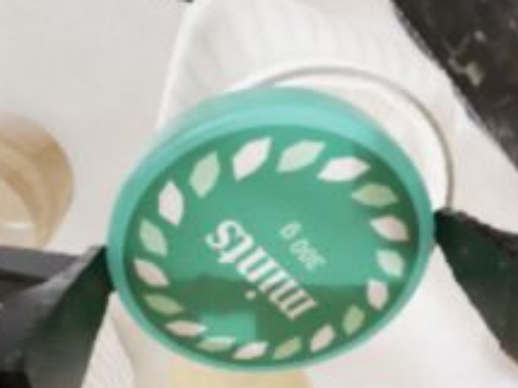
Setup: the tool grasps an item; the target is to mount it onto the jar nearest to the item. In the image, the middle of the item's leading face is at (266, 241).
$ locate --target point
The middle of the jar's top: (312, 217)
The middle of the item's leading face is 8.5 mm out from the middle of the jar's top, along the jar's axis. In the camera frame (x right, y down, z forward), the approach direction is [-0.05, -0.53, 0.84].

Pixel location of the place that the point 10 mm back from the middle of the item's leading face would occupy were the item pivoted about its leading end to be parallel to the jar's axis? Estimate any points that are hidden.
(270, 259)
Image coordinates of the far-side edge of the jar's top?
(341, 320)
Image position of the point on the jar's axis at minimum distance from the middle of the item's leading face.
(318, 230)
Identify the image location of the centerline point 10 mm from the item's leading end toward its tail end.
(270, 262)
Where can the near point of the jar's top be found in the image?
(272, 75)
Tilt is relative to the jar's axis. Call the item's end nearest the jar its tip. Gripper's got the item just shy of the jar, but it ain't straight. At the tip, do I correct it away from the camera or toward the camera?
Away
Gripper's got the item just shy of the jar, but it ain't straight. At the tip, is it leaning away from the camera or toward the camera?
Toward
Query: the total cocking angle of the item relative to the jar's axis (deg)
4 degrees
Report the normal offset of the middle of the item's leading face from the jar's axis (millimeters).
15.1 mm
